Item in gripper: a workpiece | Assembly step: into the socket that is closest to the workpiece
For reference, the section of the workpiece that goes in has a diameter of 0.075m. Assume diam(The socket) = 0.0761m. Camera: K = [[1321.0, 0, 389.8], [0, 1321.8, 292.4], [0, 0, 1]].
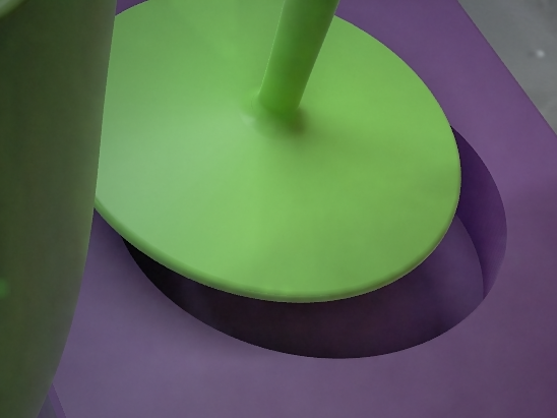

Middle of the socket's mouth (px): [314, 198]
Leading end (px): [266, 137]
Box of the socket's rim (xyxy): [112, 64, 507, 358]
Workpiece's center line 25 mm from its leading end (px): [298, 39]
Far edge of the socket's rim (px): [337, 70]
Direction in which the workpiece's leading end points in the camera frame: [-0.29, 0.58, 0.76]
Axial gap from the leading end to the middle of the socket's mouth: 11.5 mm
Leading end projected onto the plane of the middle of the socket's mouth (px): [258, 180]
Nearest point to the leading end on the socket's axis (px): [324, 155]
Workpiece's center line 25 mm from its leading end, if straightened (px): [285, 31]
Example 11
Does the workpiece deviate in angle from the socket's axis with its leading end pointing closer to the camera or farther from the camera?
Farther
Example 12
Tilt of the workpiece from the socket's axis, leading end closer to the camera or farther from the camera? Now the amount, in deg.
Farther, 2°
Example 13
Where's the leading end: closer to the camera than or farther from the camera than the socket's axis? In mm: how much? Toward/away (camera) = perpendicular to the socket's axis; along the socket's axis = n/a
Farther, 1.4 mm
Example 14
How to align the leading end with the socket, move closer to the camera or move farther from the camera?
Closer
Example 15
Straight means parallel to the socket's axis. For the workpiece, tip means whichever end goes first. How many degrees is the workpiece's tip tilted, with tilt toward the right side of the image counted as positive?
-6°
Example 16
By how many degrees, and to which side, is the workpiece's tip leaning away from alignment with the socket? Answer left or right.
6 degrees, left
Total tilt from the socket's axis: 6°
